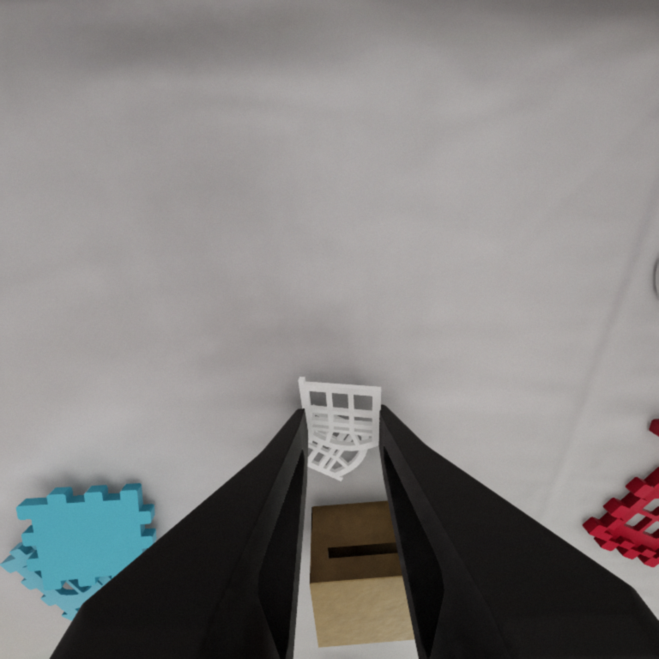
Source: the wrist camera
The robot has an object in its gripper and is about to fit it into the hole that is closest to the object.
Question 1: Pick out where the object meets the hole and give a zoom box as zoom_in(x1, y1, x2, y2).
zoom_in(170, 280, 500, 610)
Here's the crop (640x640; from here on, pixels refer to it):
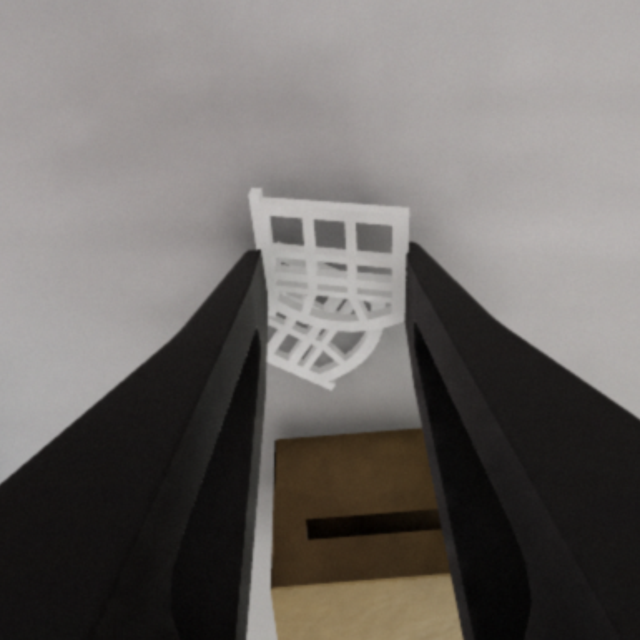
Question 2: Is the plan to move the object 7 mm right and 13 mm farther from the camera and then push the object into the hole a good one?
No. That move goes the wrong way. Tilt the object's tail end 8° farther from the camera, pivoting on its leading end. Turn it 13° counterclockwise, as seen from its tail end. Move the object 7 mm right and 13 mm closer to the camera. Then slide it straight in.
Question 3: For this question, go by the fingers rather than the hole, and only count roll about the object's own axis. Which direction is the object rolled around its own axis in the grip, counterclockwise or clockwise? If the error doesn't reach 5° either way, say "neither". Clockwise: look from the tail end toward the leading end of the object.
Clockwise
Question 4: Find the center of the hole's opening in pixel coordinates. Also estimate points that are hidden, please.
[379, 523]
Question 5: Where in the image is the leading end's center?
[335, 326]
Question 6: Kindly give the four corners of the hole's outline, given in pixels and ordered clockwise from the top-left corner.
[306, 519], [450, 507], [455, 528], [306, 540]
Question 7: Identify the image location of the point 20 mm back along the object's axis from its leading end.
[331, 256]
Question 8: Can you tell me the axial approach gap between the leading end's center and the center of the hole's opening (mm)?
40
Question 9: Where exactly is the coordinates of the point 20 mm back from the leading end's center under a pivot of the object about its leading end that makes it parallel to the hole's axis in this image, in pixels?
[330, 246]
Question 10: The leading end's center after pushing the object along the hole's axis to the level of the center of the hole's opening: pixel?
[343, 462]
